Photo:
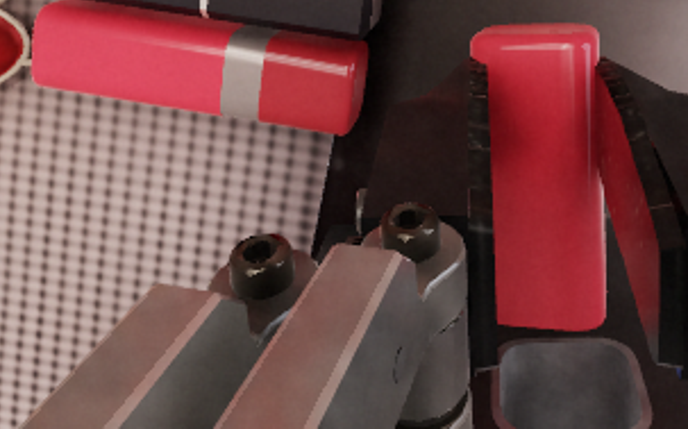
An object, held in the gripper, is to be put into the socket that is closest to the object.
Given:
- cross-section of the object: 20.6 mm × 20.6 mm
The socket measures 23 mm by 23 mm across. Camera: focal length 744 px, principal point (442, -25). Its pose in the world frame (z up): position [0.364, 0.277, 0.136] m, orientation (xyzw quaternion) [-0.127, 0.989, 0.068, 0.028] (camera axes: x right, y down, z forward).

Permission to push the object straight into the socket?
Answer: Not yet. Tilt the object's back end 6° toward the viewer, pivoting on its leading end. Turn it 9° anticlockwise, as seen from its back end. Move the object 3.3 mm to the right. Then slide it straight in.
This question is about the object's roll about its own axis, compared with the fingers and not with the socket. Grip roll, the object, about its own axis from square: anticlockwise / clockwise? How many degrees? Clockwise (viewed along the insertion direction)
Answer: clockwise, 10°
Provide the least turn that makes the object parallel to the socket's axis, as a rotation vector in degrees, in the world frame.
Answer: [-6, -2, 1]
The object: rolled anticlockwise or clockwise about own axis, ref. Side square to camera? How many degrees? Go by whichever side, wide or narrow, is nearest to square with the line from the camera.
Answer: clockwise, 6°
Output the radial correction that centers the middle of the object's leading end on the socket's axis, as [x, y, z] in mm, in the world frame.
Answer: [-3.1, -1.0, 0.3]
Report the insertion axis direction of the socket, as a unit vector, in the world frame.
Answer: [-0.31, 0.95, 0.00]
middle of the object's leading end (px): (544, 298)
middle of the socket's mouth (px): (567, 383)
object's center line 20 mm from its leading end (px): (540, 181)
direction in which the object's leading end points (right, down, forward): [0.03, 1.00, 0.02]
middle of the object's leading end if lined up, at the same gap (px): (563, 298)
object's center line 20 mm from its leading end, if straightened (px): (539, 185)
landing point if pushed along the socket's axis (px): (547, 382)
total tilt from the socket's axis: 6°
